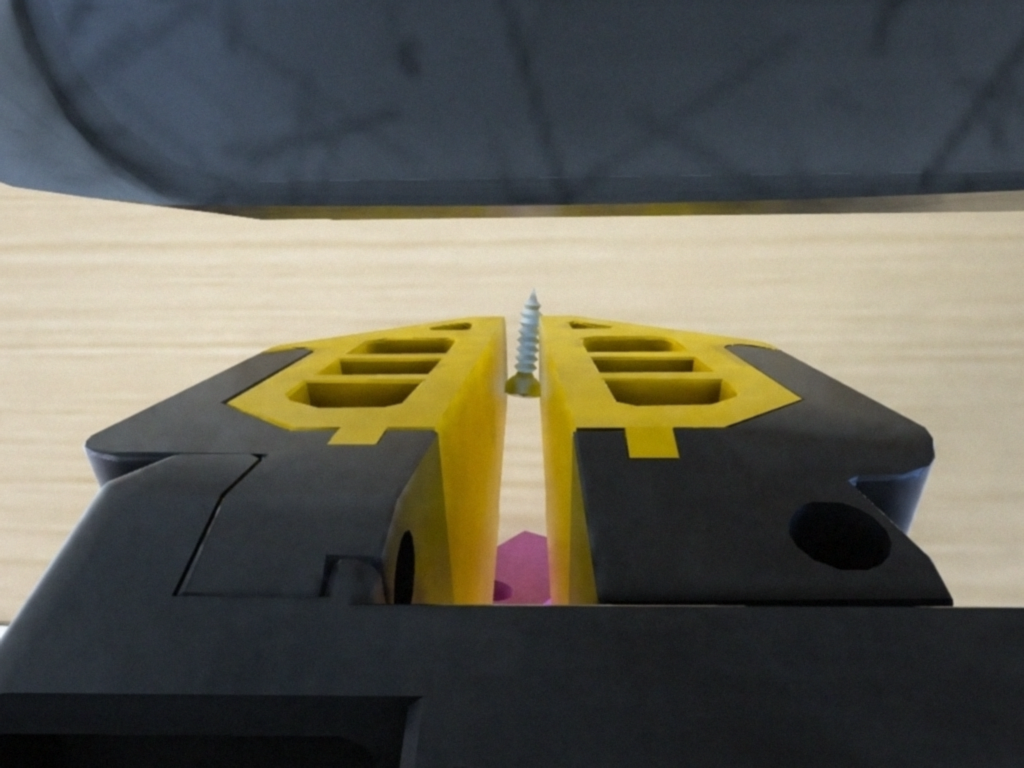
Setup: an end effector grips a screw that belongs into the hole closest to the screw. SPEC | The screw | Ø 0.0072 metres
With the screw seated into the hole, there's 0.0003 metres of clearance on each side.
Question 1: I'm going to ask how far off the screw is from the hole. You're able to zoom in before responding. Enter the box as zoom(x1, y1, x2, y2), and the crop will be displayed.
zoom(180, 220, 710, 750)
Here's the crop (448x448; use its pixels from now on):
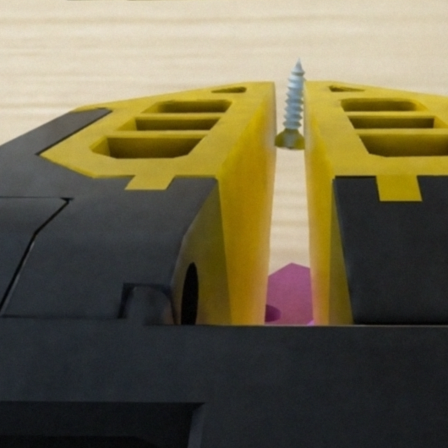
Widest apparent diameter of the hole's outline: 43 px
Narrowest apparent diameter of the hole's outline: 18 px
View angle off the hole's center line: 66 degrees
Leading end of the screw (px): [289, 148]
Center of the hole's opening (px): [260, 312]
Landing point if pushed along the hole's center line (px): [270, 302]
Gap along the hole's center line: 0.030 m
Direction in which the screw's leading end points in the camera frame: [-0.11, 0.98, 0.17]
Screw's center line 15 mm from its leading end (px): [298, 65]
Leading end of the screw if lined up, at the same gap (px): [280, 152]
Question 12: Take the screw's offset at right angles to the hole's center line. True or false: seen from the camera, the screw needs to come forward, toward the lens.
True
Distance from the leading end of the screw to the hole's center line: 0.005 m
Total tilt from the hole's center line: 1 degree
